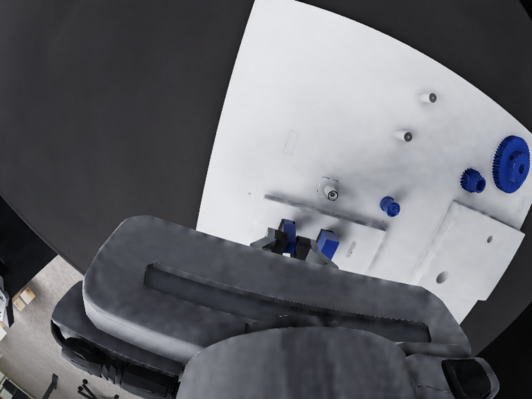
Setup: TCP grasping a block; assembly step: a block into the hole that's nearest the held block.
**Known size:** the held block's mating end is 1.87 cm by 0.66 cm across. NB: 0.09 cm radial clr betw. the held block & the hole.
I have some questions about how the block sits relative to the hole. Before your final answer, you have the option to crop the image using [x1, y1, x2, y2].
[230, 190, 330, 290]
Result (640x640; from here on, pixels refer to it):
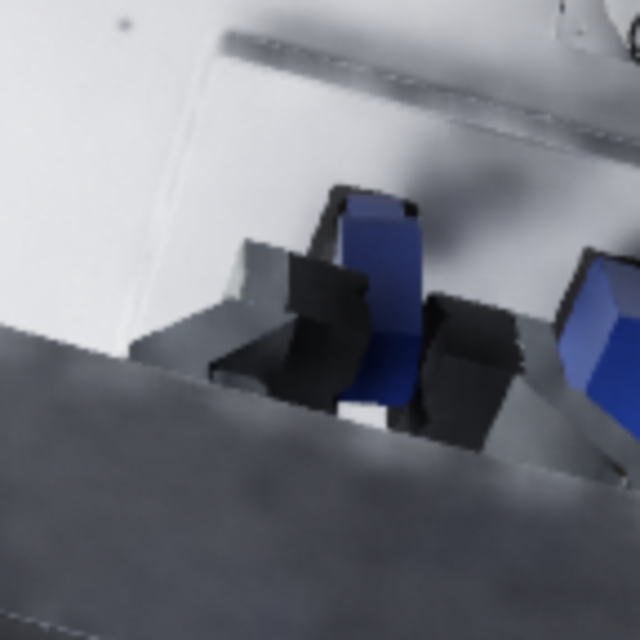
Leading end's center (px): (368, 260)
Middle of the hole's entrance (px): (349, 270)
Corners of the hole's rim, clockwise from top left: (341, 196), (404, 212), (356, 341), (296, 326)
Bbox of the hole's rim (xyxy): [296, 196, 404, 341]
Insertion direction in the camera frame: [0.02, -0.36, 0.93]
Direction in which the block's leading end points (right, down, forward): [0.03, -0.35, 0.94]
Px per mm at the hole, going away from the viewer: 6.6
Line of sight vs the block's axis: 27°
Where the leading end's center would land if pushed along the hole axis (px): (365, 237)

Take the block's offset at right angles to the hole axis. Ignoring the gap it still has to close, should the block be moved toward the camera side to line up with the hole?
No

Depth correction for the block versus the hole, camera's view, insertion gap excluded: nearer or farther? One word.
farther

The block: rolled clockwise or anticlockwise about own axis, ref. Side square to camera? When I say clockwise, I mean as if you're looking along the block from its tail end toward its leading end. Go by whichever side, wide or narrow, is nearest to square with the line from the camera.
Clockwise

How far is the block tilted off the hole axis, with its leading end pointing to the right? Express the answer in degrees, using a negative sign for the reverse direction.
1

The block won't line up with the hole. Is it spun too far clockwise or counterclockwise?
It's spun 12° too far counterclockwise.

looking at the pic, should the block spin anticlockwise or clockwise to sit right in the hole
clockwise

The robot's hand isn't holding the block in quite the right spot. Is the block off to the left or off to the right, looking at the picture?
It's off to the right.

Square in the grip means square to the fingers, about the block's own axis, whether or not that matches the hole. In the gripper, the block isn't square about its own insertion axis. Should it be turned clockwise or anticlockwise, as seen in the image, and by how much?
clockwise, 13°

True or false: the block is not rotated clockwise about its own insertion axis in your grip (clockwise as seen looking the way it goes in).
True

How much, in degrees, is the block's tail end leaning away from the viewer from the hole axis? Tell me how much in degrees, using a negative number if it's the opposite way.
0
